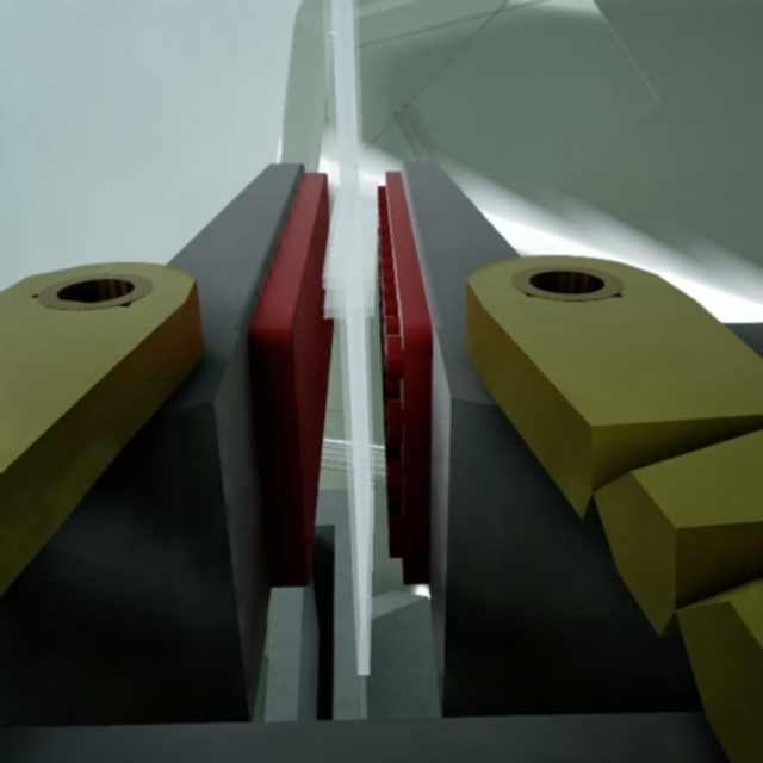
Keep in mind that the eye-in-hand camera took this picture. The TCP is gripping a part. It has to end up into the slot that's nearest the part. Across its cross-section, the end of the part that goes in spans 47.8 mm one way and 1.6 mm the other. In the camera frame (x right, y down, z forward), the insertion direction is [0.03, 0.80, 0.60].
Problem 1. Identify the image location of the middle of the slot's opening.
[317, 632]
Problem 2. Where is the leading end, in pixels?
[367, 567]
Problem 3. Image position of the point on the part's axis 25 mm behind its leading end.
[362, 434]
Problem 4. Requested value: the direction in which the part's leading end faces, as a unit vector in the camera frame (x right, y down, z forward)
[0.03, 0.90, 0.44]
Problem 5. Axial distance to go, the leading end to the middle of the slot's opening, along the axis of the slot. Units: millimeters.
20 mm
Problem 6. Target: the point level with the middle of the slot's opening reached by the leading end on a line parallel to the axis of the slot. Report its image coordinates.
[372, 641]
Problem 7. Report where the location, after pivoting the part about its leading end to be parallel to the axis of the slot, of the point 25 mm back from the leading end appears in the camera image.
[361, 454]
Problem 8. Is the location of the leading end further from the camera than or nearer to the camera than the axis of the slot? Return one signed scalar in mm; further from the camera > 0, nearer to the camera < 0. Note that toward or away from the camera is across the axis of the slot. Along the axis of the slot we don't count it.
-3
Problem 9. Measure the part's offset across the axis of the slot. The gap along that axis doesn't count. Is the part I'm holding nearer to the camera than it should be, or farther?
It's nearer than it should be.
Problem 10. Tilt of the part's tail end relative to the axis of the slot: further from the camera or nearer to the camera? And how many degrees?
11 degrees further
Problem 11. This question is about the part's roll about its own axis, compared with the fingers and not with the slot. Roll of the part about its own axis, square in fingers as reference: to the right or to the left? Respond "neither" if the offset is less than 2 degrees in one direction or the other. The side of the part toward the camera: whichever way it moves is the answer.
neither
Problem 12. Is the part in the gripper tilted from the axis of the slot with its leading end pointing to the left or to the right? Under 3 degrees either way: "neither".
neither
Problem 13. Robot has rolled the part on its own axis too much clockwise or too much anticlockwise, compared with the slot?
clockwise
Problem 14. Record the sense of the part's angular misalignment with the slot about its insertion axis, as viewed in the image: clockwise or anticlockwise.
clockwise
